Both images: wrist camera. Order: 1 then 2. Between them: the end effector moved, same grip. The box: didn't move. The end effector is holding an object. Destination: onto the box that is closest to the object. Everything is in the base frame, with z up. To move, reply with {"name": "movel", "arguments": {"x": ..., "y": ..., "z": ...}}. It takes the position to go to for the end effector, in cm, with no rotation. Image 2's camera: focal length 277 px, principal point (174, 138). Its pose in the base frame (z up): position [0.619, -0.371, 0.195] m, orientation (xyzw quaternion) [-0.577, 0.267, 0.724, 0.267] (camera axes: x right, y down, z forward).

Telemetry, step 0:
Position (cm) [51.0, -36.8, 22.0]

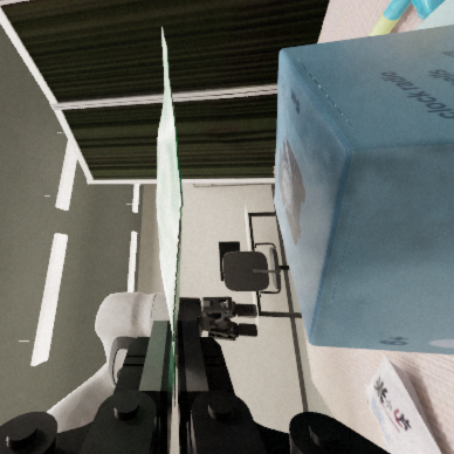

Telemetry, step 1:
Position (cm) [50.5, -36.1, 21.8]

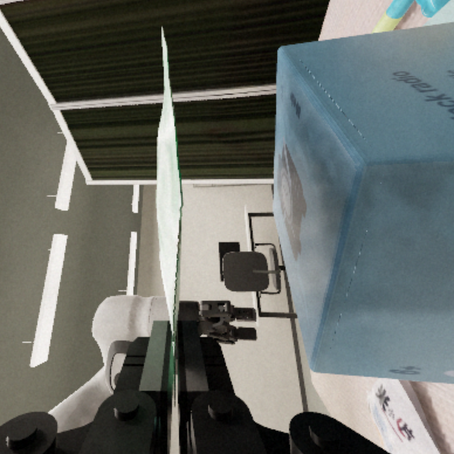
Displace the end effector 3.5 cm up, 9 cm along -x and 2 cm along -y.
{"name": "movel", "arguments": {"x": 41.5, "y": -38.1, "z": 25.3}}
